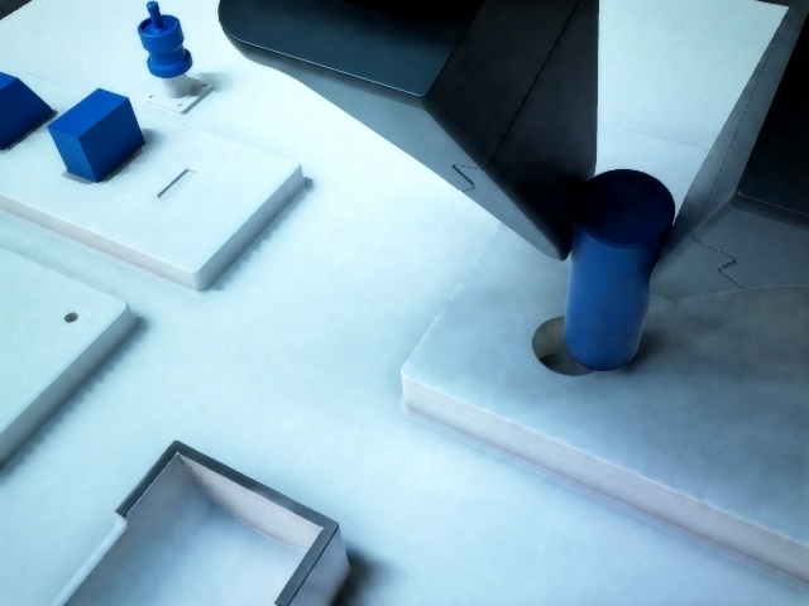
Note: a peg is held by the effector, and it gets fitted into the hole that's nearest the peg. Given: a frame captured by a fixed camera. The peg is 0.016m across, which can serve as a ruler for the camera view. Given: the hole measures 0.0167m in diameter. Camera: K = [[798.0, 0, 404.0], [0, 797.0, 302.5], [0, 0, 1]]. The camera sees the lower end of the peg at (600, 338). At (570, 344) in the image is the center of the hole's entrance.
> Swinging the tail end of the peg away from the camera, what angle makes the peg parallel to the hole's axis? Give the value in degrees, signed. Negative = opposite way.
13
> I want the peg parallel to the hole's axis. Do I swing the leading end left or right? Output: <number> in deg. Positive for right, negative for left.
-1
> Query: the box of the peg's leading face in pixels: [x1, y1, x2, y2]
[563, 306, 638, 372]
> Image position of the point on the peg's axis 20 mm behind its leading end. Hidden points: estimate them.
(609, 293)
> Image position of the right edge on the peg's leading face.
(638, 345)
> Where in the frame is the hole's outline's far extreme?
(576, 316)
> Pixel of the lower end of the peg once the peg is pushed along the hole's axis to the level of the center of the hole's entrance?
(598, 348)
